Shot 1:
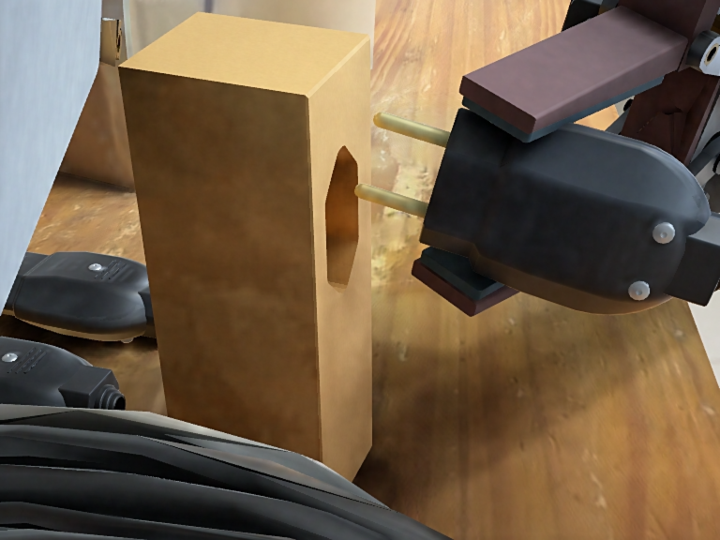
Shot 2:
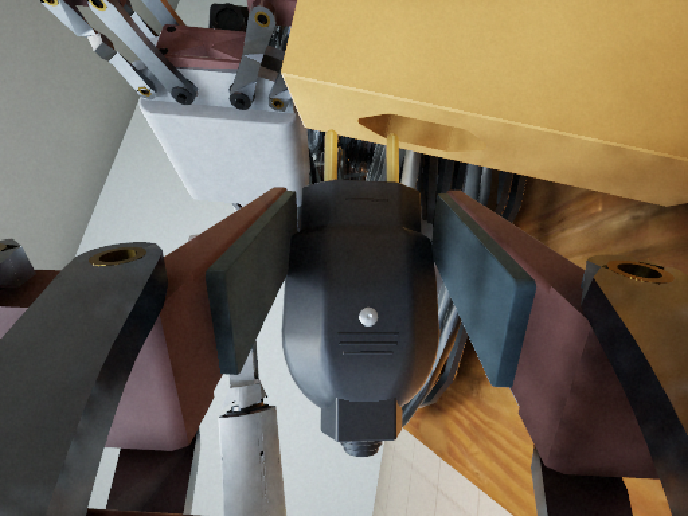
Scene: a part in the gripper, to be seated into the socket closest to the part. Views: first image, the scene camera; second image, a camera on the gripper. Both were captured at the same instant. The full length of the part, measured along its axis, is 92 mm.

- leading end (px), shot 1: [364, 153]
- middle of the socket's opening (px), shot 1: [342, 222]
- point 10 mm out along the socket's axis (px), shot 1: [380, 229]
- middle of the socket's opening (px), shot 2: [421, 134]
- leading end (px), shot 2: [362, 132]
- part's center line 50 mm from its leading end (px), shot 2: [361, 295]
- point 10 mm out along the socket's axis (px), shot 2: [414, 165]
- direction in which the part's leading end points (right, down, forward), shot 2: [0.01, -0.99, 0.13]
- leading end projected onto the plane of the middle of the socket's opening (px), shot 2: [365, 117]
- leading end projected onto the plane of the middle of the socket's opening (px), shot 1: [346, 150]
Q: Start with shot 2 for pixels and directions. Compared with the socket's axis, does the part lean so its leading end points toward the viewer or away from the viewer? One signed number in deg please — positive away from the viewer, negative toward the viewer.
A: +8
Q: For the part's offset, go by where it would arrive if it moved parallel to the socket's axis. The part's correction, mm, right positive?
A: 18 mm
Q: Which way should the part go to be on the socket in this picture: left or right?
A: right
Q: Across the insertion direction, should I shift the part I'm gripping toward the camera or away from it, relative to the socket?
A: I should shift it away from the camera.
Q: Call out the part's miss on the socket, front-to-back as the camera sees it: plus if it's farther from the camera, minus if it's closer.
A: -4 mm
